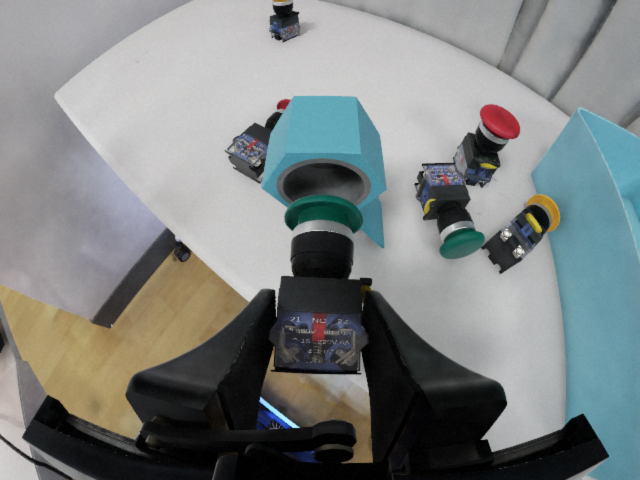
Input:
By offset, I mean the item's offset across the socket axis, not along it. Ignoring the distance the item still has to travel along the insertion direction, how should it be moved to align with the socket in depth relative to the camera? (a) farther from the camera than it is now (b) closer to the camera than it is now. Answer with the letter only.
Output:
a
